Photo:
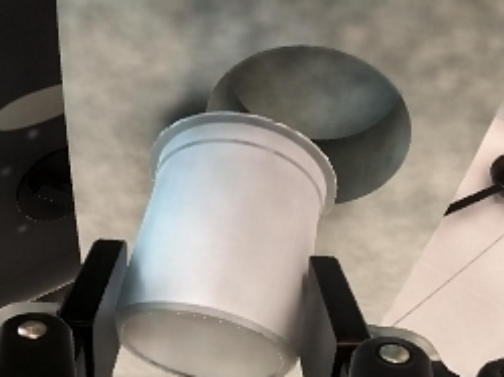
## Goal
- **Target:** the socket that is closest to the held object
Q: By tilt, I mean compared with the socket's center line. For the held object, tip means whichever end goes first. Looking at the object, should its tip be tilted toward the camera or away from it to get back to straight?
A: away
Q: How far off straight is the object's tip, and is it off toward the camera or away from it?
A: 6°, toward the camera
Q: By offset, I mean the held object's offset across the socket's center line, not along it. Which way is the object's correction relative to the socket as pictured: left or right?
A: Right
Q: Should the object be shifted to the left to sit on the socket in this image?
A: No
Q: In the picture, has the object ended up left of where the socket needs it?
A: Yes
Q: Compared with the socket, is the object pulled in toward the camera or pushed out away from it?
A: Pushed out
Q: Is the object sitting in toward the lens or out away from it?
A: out
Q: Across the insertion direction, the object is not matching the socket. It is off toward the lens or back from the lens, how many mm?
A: Back from the lens, 16 mm.
